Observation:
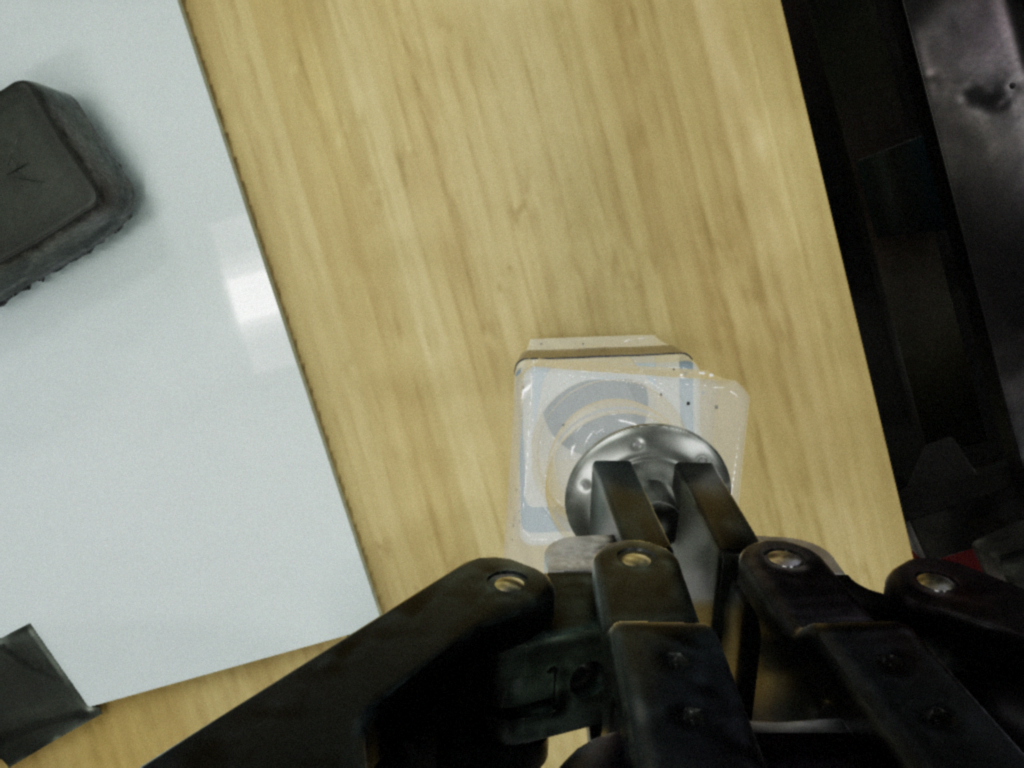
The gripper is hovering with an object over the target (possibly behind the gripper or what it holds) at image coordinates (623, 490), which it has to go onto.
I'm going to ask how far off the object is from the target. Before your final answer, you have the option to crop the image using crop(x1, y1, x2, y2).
crop(390, 178, 980, 768)
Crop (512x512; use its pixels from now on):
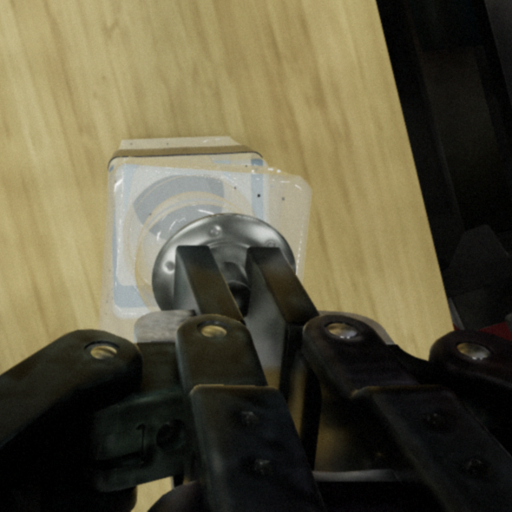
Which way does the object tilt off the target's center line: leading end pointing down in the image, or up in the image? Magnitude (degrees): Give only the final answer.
18° up
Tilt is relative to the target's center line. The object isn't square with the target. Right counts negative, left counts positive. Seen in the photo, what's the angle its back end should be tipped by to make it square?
4°
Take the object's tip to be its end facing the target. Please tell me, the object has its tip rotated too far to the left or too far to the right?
Too far to the left.
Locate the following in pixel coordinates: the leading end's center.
(223, 276)
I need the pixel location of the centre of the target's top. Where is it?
(202, 271)
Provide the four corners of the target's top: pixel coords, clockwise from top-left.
(108, 164), (314, 178), (295, 377), (96, 360)
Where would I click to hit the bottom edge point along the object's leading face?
(218, 336)
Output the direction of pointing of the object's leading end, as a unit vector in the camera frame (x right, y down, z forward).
[-0.02, -0.41, 0.91]
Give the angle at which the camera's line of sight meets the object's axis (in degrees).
33
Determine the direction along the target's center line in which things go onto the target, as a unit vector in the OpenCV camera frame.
[0.06, -0.11, 0.99]
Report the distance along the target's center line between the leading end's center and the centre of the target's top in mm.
Can't tell exactly from nearly end-on: probably 1 to 20 mm. A look from the side would help.
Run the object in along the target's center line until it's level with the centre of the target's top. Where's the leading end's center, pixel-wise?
(220, 269)
